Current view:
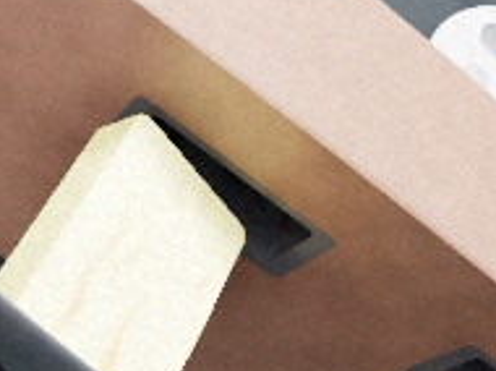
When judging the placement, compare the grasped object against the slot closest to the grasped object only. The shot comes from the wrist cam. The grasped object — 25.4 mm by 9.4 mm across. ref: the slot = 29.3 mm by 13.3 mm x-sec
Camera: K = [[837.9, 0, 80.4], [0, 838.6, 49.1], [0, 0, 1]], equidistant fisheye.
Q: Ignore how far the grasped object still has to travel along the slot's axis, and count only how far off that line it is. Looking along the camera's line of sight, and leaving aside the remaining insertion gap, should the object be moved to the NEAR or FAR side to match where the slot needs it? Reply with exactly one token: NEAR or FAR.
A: FAR
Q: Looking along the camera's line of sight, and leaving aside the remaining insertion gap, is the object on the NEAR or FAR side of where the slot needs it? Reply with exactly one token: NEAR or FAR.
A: NEAR
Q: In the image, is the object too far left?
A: Yes
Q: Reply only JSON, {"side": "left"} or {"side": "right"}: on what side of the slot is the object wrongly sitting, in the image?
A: {"side": "left"}
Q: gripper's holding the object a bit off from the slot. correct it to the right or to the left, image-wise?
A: to the right
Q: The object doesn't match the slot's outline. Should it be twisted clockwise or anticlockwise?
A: anticlockwise
